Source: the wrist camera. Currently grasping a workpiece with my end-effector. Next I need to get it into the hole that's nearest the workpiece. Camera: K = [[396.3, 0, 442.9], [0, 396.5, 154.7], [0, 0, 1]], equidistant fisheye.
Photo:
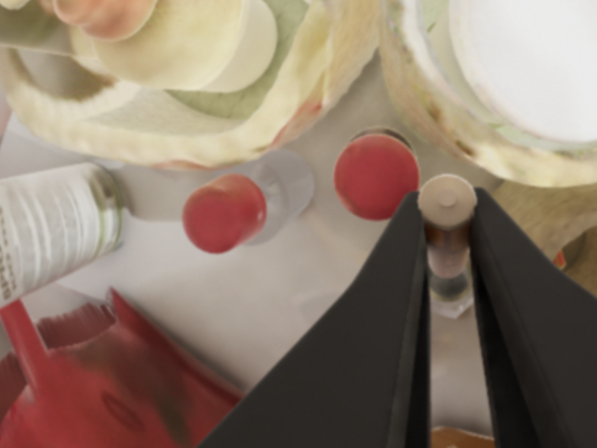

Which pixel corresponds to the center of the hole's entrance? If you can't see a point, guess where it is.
[448, 277]
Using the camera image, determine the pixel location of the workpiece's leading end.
[447, 261]
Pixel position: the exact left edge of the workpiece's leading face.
[429, 261]
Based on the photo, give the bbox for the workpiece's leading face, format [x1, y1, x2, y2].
[429, 243, 466, 279]
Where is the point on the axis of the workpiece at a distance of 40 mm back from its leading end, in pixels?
[447, 207]
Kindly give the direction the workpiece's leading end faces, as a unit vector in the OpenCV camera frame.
[0.01, 0.49, 0.87]
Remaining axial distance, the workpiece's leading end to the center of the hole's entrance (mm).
Can't tell exactly from nearly end-on: about 22 to 37 mm. A look from the side would help.
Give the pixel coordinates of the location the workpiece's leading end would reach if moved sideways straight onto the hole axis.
[448, 250]
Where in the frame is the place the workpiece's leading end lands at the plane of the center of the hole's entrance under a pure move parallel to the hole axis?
[447, 285]
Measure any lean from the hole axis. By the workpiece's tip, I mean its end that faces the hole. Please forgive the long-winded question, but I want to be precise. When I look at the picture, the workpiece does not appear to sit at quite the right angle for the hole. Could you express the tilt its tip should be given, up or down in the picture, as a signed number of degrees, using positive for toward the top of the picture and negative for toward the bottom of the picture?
-2°
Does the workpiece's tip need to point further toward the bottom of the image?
Yes
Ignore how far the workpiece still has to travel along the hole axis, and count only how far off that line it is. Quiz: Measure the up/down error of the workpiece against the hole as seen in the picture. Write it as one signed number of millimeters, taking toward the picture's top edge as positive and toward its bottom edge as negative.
-3.2 mm
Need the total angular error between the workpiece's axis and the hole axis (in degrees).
2°
